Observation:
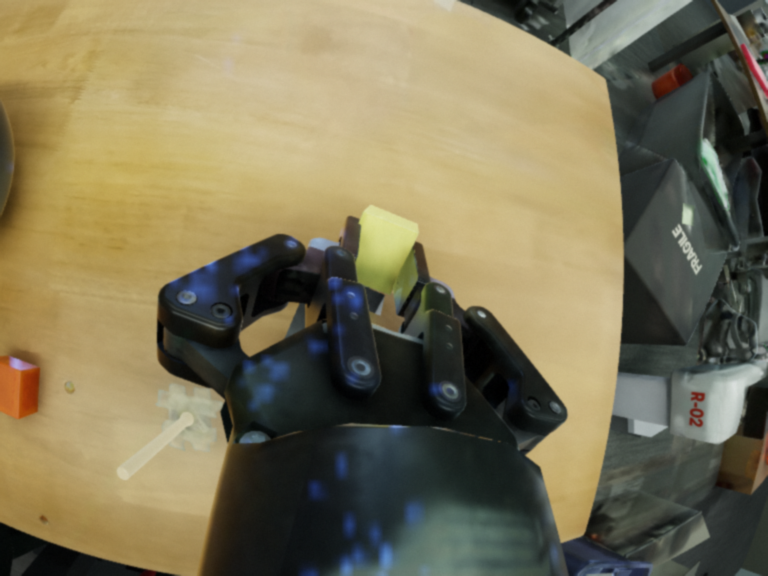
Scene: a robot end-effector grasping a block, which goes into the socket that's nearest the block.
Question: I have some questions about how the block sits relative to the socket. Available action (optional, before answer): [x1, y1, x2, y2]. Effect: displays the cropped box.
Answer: [290, 210, 450, 370]
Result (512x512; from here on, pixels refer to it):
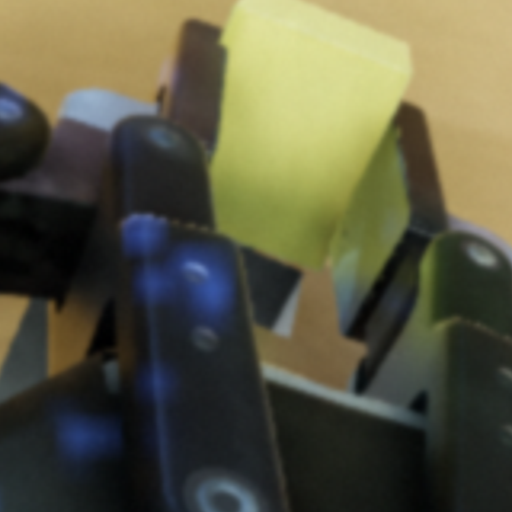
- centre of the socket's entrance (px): (216, 268)
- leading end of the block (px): (247, 216)
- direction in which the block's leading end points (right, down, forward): [-0.39, 0.87, 0.32]
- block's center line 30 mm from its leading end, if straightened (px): (331, 52)
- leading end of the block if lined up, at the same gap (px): (245, 212)
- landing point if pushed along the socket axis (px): (218, 273)
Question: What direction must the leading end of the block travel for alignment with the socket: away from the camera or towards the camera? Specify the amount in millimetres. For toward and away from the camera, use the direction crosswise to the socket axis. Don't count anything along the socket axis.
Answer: away, 1.6 mm
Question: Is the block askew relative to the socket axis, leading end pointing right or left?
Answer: right
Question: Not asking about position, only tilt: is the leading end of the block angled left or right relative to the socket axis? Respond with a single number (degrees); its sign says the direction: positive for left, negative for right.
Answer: -4
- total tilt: 4 deg
